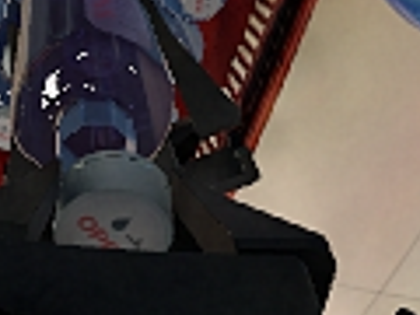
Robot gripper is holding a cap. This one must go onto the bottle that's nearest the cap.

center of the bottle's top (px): (96, 154)
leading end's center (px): (114, 196)
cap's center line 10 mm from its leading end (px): (113, 216)
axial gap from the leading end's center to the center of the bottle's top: 29.2 mm
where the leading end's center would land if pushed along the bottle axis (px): (107, 146)
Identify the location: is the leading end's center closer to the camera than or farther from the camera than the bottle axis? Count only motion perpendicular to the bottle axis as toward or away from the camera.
closer
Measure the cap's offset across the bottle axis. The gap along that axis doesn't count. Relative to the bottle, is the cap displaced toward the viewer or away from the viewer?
Toward the viewer
